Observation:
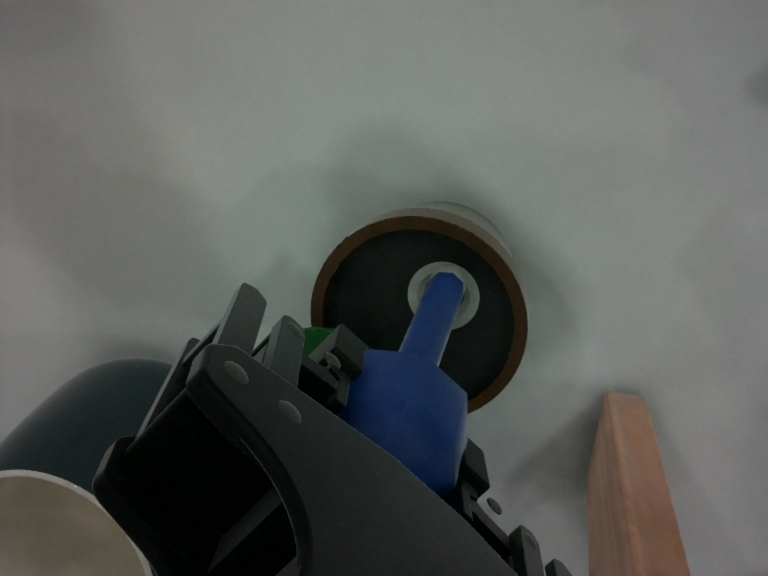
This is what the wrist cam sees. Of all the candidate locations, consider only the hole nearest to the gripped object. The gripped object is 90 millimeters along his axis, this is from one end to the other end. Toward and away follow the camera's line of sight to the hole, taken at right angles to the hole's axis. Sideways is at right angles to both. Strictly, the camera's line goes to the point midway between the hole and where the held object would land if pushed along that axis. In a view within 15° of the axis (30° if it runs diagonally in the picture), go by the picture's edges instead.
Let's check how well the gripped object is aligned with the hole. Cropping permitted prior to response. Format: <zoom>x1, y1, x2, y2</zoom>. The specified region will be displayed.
<zoom>350, 210, 510, 370</zoom>
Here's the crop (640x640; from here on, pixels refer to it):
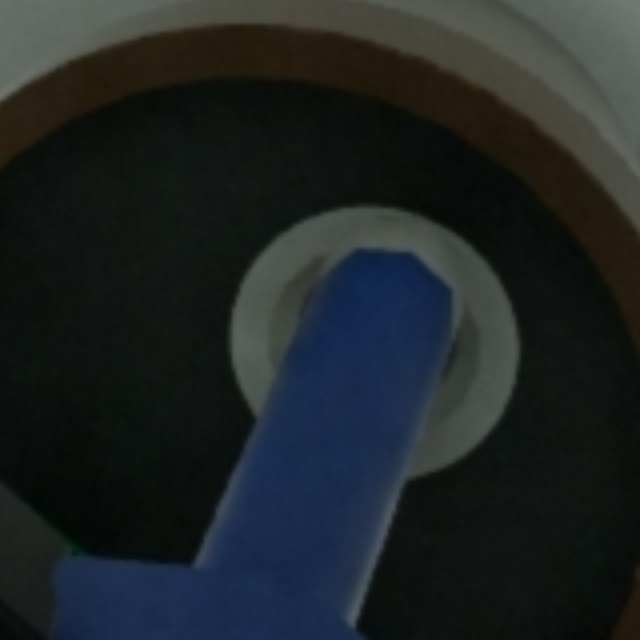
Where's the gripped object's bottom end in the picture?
(402, 265)
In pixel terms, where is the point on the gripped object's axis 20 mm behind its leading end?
(350, 399)
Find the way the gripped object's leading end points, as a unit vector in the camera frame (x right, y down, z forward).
[0.25, -0.48, 0.84]
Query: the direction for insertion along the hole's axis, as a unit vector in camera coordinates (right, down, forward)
[0.21, -0.32, 0.93]
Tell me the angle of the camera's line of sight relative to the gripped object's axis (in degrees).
30
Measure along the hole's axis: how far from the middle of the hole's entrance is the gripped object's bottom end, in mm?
1.3 mm
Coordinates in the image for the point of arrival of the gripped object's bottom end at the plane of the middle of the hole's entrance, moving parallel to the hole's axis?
(405, 260)
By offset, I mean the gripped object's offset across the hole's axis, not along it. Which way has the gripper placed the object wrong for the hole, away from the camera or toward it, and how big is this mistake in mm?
Toward the camera, 7.3 mm.
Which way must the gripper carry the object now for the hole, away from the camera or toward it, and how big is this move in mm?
Away from the camera, 7.3 mm.
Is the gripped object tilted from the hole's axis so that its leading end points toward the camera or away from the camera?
Toward
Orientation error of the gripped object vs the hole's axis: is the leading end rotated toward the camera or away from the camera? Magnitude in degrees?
11° toward
